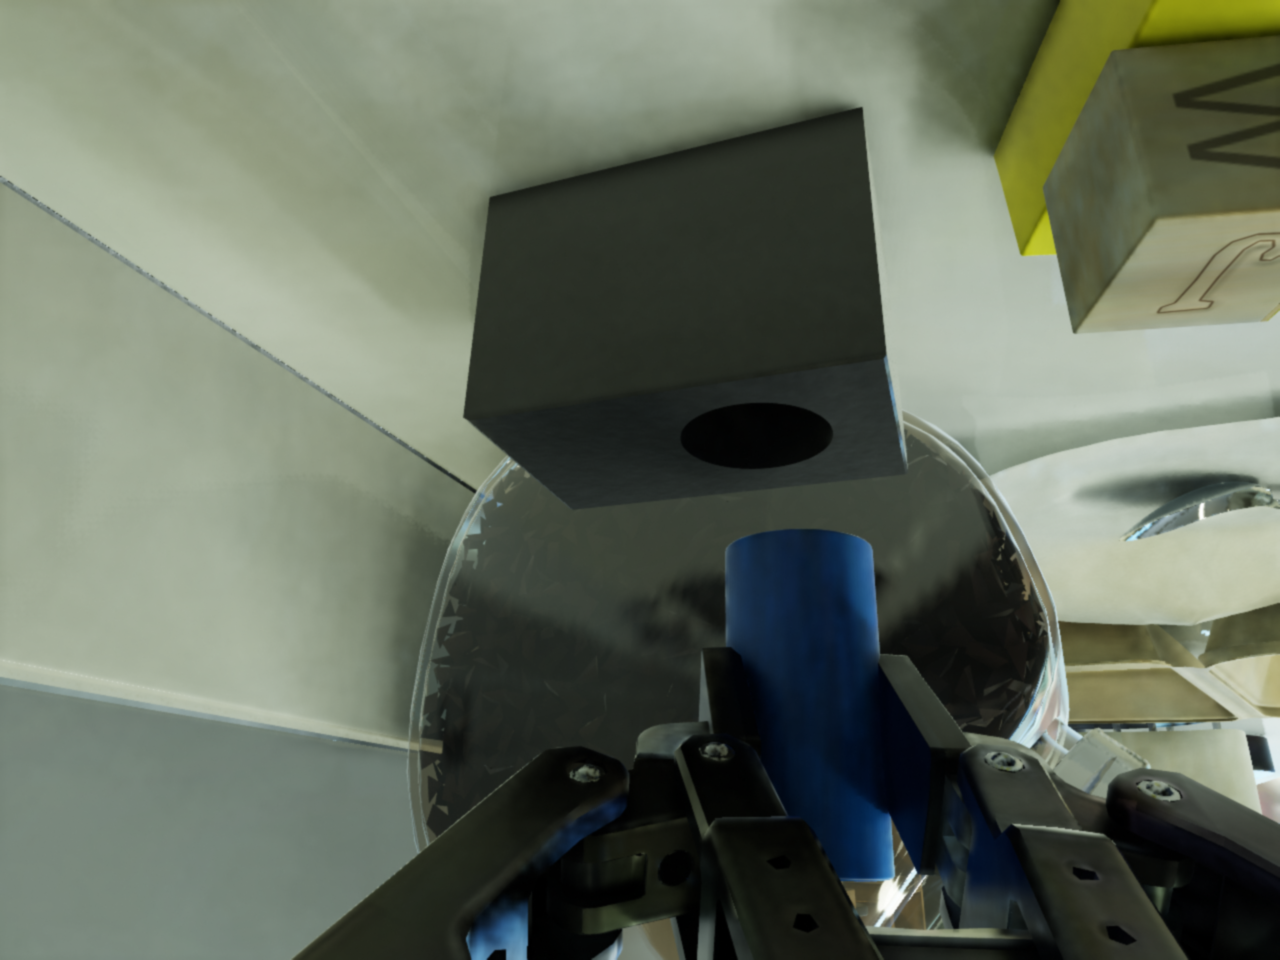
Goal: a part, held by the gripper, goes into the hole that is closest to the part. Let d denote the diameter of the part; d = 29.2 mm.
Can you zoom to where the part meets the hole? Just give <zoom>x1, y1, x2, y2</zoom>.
<zoom>380, 180, 1110, 910</zoom>
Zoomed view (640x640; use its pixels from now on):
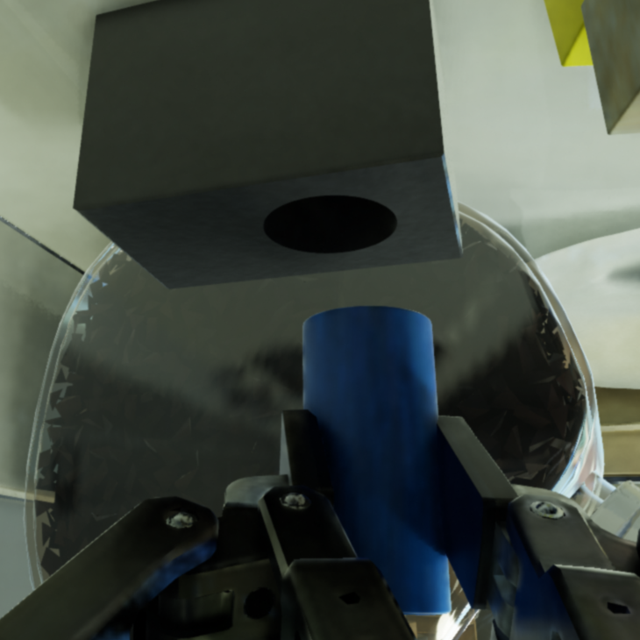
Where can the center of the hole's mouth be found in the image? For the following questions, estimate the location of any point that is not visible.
(329, 226)
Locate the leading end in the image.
(366, 324)
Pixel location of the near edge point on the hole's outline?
(327, 195)
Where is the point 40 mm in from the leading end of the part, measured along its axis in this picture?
(372, 507)
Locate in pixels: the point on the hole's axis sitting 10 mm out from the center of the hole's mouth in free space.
(330, 266)
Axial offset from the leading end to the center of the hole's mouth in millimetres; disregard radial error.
21.6 mm
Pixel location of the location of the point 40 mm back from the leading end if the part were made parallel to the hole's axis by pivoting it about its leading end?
(374, 506)
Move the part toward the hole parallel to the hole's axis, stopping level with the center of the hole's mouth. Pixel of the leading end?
(362, 239)
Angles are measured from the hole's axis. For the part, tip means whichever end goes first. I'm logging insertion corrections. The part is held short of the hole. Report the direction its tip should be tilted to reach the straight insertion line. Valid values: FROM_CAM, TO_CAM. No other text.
FROM_CAM
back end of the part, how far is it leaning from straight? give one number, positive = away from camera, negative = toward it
+2°
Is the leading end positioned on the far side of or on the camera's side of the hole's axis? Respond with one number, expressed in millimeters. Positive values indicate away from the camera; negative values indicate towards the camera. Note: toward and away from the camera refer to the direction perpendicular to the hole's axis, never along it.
7.7
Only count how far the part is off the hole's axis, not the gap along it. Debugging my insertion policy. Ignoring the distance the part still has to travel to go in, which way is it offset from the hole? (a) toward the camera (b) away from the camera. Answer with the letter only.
b
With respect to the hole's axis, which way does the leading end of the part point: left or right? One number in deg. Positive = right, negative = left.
1
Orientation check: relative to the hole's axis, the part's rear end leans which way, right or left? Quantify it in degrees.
Left, 1 degree
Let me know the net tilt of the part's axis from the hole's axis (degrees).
2 degrees
